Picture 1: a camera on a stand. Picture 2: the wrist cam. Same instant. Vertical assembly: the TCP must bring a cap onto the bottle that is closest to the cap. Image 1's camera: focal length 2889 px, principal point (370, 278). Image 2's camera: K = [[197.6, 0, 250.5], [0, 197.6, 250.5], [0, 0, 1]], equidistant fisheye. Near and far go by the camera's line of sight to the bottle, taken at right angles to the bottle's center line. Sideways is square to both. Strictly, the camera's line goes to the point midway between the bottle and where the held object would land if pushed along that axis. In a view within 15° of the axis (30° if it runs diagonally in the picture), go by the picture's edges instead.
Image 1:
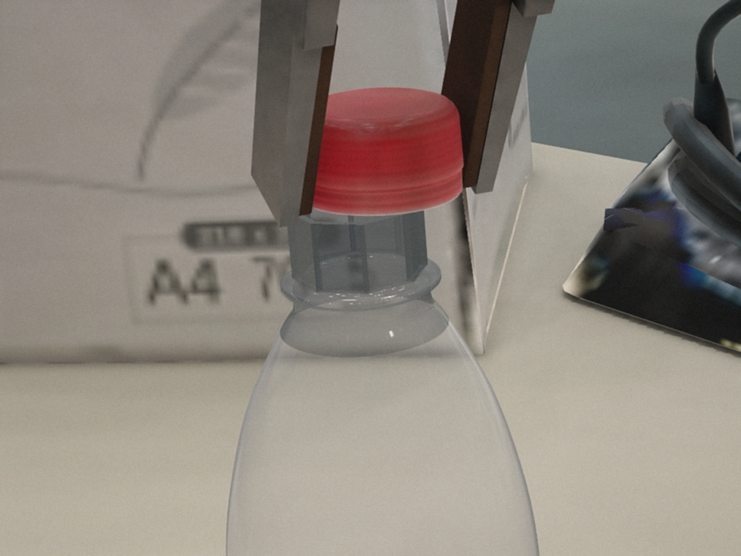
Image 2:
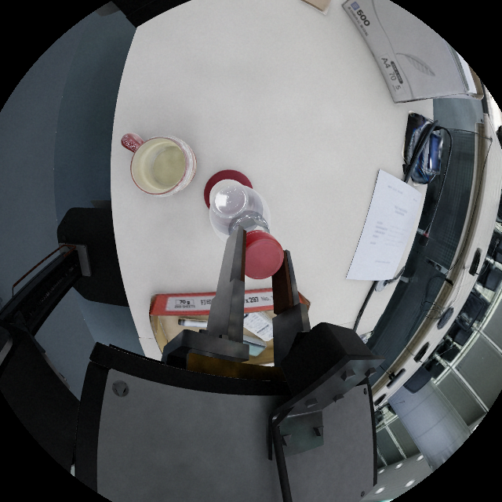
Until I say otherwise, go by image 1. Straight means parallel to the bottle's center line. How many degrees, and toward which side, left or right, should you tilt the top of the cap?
2 degrees, left
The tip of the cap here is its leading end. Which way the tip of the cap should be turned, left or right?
It should be turned to the right.
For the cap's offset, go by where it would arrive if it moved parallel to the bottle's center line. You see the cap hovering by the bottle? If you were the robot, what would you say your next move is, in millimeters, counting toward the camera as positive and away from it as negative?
-3.8 mm
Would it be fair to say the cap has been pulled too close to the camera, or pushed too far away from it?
pulled
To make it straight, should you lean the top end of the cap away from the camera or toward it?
toward
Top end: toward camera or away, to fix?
toward
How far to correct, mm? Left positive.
5.4 mm
